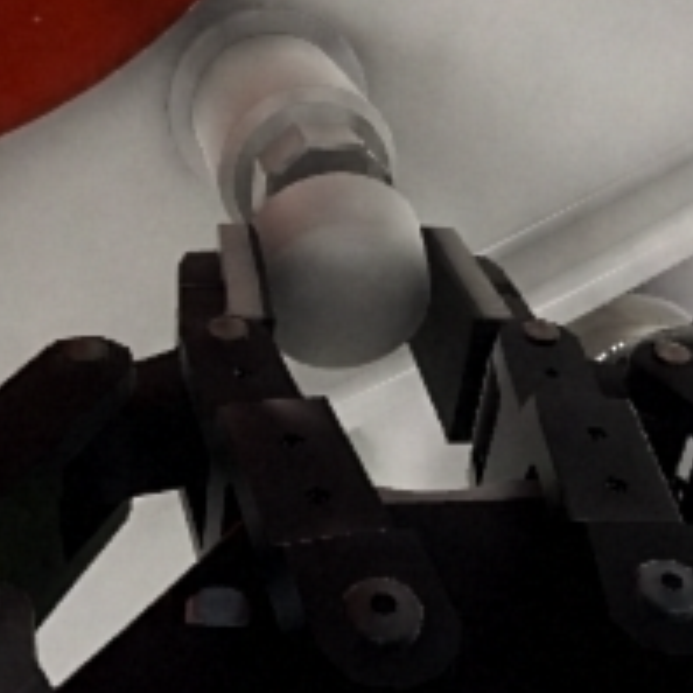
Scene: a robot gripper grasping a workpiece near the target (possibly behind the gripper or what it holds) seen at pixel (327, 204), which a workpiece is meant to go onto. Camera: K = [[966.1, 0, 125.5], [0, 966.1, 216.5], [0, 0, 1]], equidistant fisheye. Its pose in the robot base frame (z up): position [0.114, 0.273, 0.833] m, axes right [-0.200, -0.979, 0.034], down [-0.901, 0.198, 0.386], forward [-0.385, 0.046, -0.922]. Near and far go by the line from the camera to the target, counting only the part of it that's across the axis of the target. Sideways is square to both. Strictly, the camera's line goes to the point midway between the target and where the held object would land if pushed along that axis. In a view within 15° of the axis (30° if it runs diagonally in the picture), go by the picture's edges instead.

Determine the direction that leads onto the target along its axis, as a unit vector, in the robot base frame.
[0.00, 0.00, -1.00]
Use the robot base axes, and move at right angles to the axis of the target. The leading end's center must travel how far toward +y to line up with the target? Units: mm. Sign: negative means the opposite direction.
-3
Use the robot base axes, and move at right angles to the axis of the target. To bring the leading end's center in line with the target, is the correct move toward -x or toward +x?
+x
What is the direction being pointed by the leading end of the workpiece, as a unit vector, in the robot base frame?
[0.14, -0.11, -0.98]
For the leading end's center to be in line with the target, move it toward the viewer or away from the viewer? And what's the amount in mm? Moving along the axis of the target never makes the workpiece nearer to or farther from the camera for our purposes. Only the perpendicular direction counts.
Toward, 2 mm
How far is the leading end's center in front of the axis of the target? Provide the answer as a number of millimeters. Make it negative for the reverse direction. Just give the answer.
-2
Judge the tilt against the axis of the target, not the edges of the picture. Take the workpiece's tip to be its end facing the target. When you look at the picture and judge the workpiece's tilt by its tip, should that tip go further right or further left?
The tip should go further left.
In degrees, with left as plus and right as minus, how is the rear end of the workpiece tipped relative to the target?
+8.6°
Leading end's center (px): (332, 252)
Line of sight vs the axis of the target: 25.9°
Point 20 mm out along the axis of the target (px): (354, 248)
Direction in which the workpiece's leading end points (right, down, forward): [0.04, -0.53, 0.85]
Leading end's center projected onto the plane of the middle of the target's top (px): (316, 222)
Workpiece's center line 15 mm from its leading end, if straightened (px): (353, 291)
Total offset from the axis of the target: 4 mm
